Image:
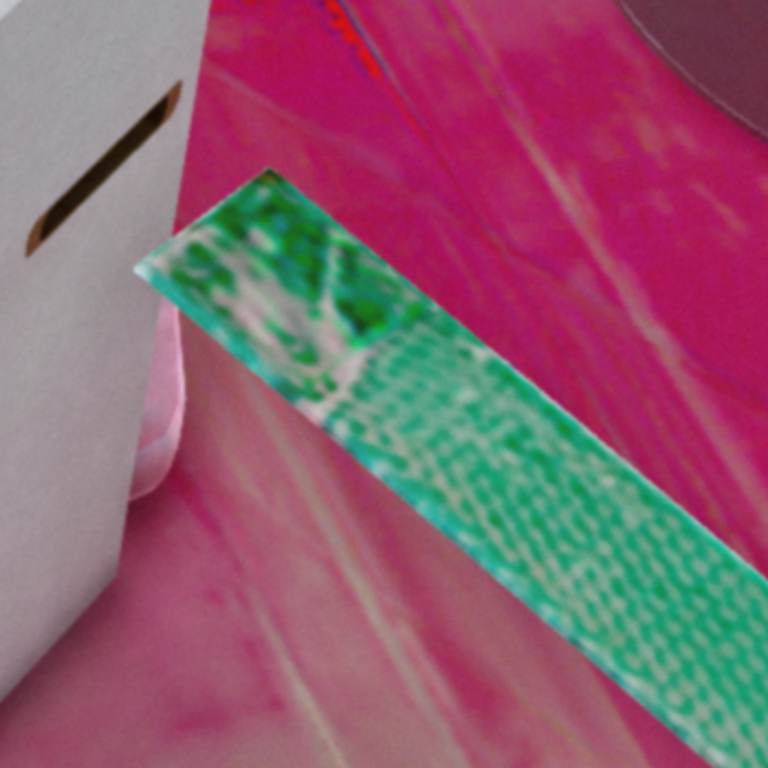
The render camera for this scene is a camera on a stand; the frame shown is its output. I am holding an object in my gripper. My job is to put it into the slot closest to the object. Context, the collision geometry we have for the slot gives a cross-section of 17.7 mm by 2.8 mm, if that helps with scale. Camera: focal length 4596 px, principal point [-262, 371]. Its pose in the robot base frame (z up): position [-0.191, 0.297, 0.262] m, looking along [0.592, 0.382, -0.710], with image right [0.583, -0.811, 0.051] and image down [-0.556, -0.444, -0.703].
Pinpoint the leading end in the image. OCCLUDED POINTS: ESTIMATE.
[202, 217]

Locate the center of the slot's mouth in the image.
[104, 167]

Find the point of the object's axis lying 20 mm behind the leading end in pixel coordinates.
[399, 393]

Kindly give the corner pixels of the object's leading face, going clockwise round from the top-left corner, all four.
[138, 262], [269, 166], [266, 173], [135, 269]

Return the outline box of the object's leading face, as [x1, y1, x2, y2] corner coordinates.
[135, 166, 269, 269]

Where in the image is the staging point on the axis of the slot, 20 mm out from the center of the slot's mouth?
[333, 283]

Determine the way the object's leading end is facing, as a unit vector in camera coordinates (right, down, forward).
[-0.69, -0.65, 0.31]

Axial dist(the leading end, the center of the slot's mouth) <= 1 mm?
No

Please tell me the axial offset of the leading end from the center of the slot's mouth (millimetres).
9 mm

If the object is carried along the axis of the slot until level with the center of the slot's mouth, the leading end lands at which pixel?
[104, 167]

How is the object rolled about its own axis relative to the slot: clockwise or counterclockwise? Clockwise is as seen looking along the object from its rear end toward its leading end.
Counterclockwise

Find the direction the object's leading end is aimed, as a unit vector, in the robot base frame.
[0.15, 0.97, 0.20]

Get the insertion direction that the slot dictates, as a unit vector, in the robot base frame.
[0.00, 1.00, 0.00]

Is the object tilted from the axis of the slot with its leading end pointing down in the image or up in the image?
Up

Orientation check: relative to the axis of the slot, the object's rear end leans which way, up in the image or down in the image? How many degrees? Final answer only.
Down, 14°

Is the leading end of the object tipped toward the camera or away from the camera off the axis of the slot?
Toward

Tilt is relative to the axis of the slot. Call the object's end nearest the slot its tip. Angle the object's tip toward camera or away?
away

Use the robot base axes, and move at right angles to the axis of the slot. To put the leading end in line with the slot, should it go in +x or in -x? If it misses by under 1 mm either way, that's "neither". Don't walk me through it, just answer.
neither
